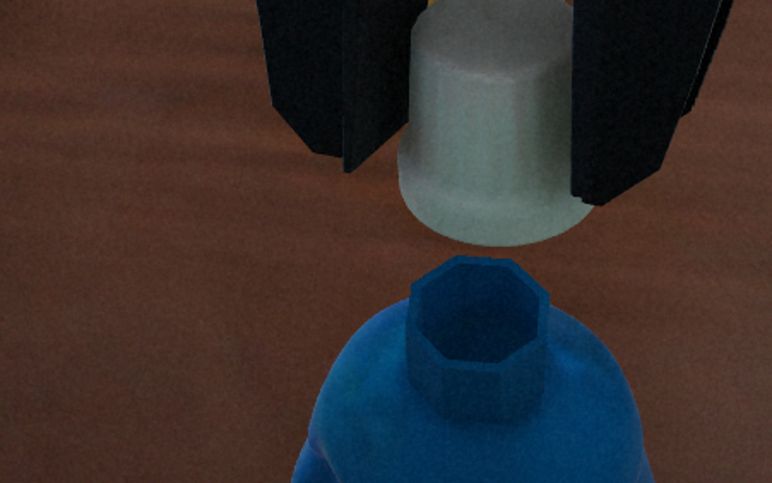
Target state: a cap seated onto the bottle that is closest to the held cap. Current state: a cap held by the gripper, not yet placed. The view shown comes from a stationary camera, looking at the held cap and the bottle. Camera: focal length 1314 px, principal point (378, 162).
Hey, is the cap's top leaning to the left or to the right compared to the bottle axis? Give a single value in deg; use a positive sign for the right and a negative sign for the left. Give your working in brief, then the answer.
Leading end at (500, 182)
20 mm back along its center line: (498, 53)
If it were straight, that would be at (502, 67)
The difference has a component of 4.1 px to the left
At about 8.52 px/mm, that's 4.1 / 8.52 = 0.5 mm
Its top leans asin(0.5 / 20) = 1° that way, so its leading end points to the right
So: -1
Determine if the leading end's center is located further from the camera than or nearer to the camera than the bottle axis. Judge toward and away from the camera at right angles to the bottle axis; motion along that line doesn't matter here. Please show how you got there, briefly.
Leading end at (500, 182), bottle at (478, 311)
Gap along the axis ≈ 20.1 mm
Pushed straight on, it lands at (498, 279)
Its miss has a component of 32.5 px further from the camera
Scale that way ≈ 5.79 px/mm
Offset = 32.5 / 5.79 = 5.6 mm
So: further
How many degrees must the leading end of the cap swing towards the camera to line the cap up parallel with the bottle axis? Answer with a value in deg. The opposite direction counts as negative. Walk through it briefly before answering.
If it were straight, the cap would be seen about 42° from end-on
It's seen about 50° from end-on
Its top leans 50 - 42 = 8° further from the camera, so its leading end points nearer to the camera
So: -8
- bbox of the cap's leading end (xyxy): [399, 121, 602, 251]
